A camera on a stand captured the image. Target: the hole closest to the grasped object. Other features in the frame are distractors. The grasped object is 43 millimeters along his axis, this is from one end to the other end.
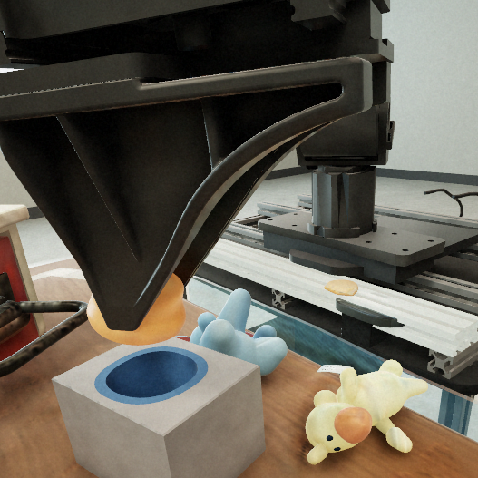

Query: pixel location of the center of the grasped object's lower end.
[138, 322]

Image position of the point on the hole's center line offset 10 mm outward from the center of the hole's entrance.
[149, 353]

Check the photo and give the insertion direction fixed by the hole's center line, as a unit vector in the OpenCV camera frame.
[0.04, 0.90, 0.44]

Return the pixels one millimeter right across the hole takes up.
2.3

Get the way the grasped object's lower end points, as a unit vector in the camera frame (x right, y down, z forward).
[-0.18, 0.85, 0.50]

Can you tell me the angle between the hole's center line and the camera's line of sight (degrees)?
60°

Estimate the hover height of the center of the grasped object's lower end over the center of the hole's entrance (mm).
27.0 mm

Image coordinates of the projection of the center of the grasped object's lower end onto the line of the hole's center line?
[142, 318]

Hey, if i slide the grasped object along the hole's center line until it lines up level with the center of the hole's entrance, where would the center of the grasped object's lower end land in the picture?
[148, 376]

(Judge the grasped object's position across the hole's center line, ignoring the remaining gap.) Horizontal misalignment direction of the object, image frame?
left

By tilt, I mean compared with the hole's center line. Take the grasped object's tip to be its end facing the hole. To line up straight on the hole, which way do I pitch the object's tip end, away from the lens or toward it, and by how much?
Toward the lens, 8°

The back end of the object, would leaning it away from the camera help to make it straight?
Yes

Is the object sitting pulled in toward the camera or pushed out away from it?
Pulled in toward the camera, 3.2 mm.

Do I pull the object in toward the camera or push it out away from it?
Push it out away from the camera, 3.2 mm.

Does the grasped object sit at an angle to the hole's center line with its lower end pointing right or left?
Left

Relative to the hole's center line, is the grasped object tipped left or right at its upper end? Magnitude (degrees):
Right, 10°

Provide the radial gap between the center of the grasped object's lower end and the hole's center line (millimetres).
3.8 mm
